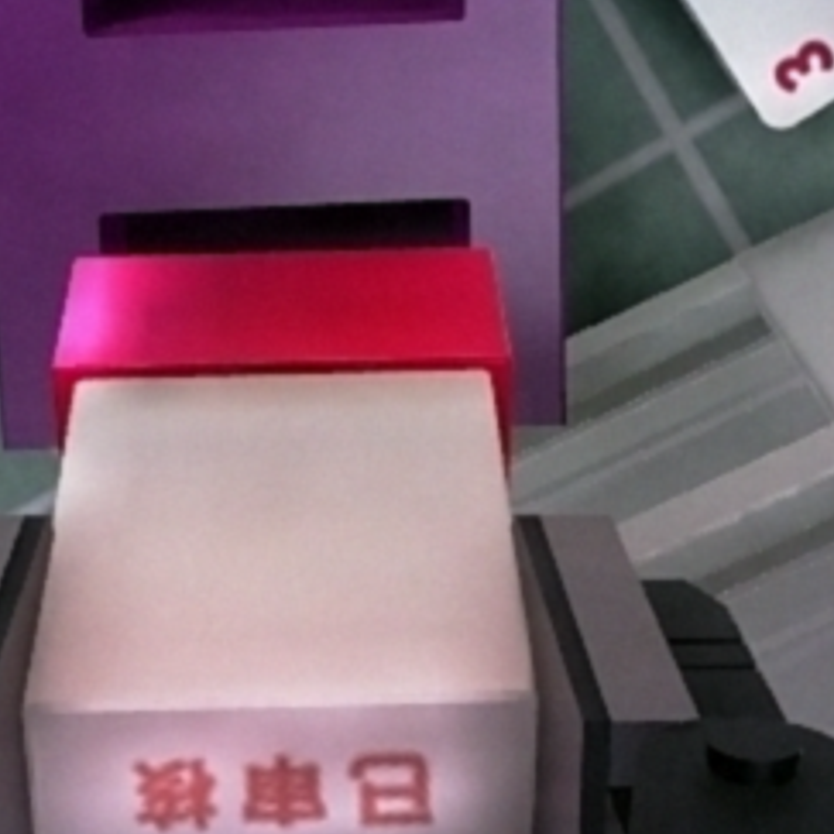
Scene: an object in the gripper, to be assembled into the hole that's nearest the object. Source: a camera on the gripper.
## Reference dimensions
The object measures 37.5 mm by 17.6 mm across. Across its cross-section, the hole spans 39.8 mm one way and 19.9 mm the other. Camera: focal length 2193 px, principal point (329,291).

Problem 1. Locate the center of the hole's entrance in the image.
(288,294)
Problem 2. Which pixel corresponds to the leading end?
(285,336)
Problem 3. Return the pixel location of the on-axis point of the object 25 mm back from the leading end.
(284,480)
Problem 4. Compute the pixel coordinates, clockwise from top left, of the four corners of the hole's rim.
(97,214), (469,197), (474,372), (110,389)
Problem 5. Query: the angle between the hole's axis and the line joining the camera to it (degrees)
17 deg
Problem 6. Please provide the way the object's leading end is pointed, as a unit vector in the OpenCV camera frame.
[-0.01, -0.45, 0.89]
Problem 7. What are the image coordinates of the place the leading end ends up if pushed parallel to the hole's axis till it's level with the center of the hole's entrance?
(287,230)
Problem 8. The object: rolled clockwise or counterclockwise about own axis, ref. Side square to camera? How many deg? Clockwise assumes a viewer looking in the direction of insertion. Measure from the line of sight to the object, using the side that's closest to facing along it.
Counterclockwise, 2 deg
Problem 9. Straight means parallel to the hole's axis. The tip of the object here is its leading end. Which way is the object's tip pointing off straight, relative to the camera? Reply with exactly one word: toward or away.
toward
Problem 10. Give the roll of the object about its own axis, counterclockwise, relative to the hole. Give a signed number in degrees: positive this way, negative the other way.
-1
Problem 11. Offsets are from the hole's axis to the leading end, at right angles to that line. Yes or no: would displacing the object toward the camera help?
No
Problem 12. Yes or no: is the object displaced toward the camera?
Yes
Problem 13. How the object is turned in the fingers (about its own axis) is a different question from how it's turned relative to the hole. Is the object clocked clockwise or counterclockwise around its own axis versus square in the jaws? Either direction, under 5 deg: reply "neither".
neither
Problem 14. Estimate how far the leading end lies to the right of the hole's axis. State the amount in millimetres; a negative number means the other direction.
-0.2
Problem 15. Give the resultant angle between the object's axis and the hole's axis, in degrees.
9 deg
